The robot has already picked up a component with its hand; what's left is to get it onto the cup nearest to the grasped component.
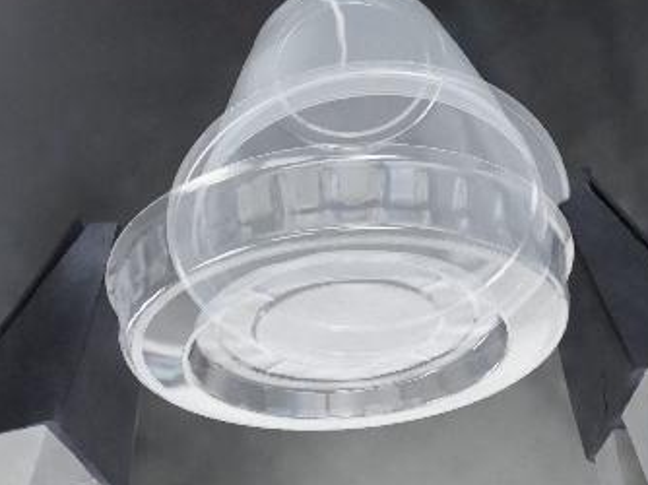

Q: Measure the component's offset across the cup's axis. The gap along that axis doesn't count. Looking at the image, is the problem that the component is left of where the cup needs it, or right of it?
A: It's left of it.
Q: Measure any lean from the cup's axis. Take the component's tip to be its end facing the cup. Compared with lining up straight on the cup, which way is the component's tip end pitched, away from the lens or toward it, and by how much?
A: Toward the lens, 14°
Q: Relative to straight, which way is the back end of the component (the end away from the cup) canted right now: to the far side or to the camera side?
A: Far side
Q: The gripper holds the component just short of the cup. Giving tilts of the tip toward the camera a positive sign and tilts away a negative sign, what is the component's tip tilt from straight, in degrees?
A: +14°
